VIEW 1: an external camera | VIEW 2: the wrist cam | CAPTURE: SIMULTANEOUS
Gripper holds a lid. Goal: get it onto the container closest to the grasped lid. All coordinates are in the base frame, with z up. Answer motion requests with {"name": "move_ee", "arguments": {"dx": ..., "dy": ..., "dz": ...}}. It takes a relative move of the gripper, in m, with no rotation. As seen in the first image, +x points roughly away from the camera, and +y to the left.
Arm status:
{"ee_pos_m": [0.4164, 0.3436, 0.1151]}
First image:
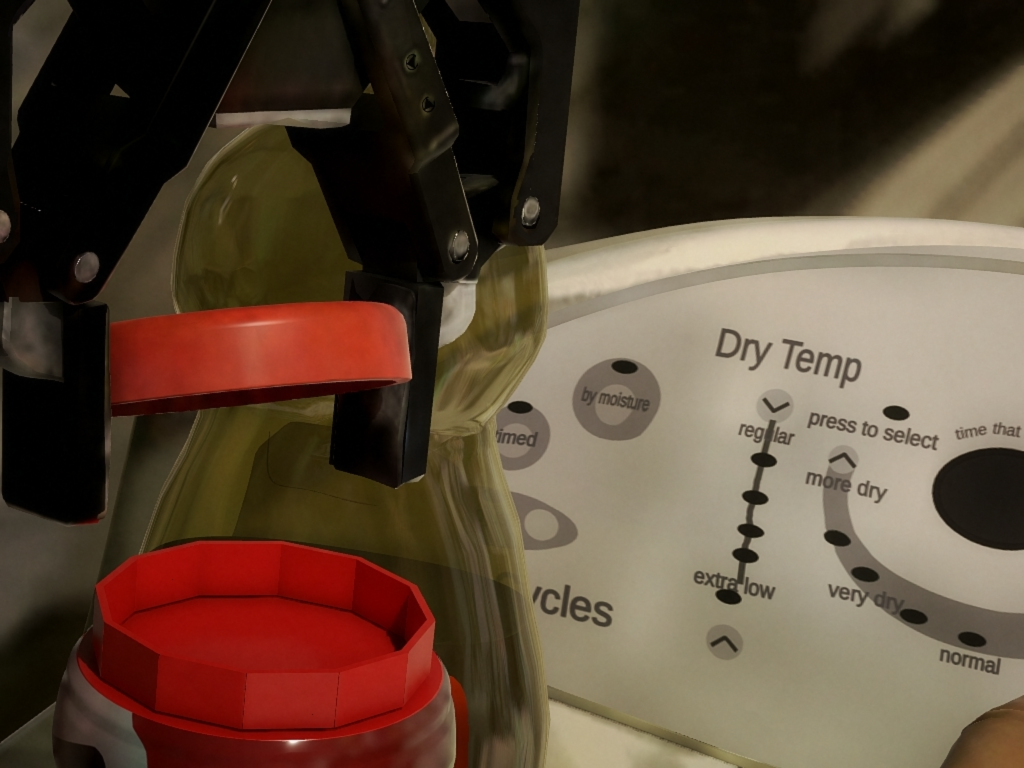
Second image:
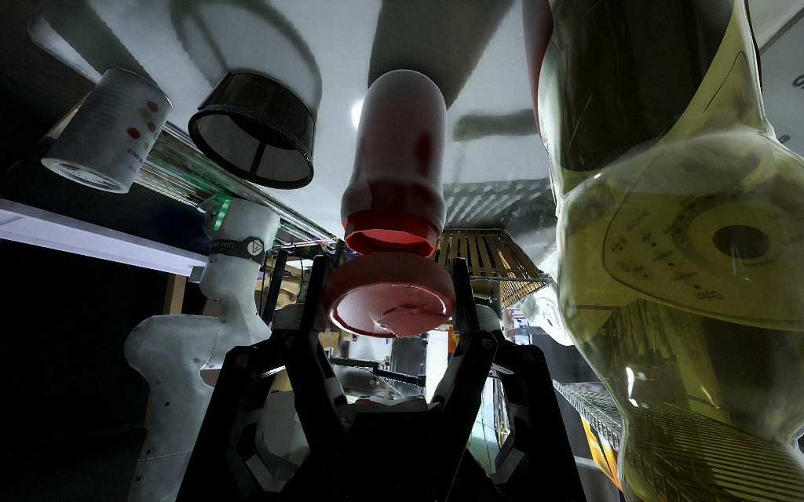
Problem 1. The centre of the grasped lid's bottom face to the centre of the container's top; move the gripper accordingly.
{"name": "move_ee", "arguments": {"dx": -0.0165, "dy": -0.0086, "dz": -0.0306}}
